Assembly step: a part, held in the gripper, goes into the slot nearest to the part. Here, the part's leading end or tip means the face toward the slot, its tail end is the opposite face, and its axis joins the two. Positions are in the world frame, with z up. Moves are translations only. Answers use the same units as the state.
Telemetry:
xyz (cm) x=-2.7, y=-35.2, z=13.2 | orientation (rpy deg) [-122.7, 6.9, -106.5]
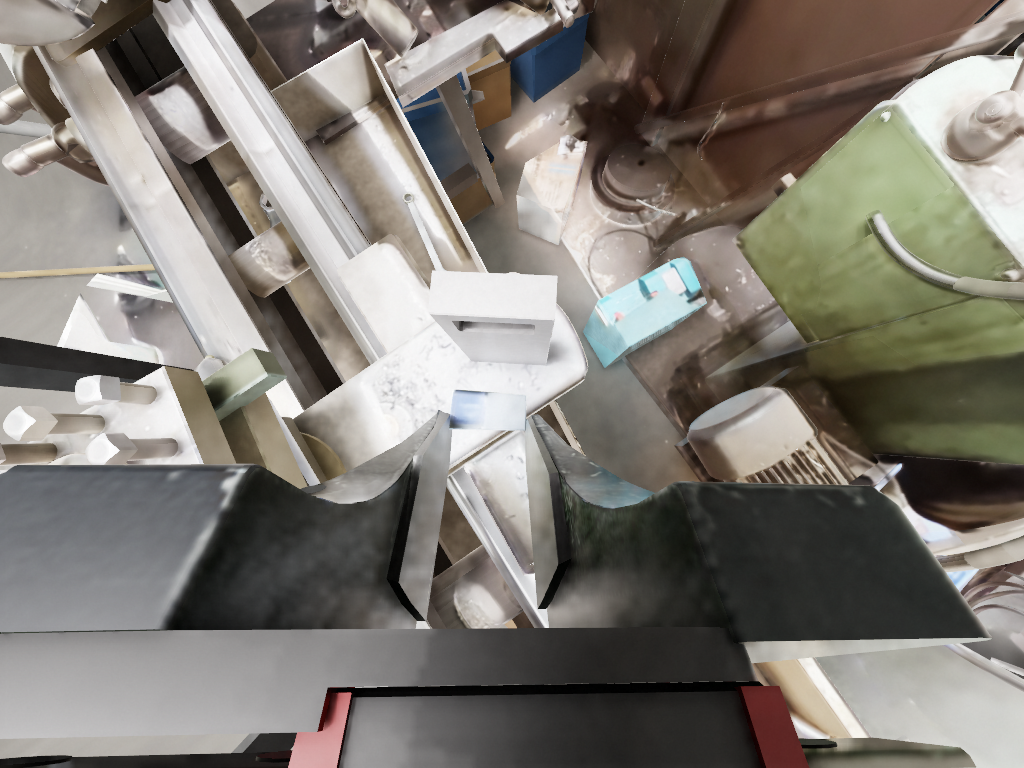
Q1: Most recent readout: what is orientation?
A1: [-122.7, 6.9, -106.5]
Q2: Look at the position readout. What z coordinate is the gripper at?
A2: 13.2 cm
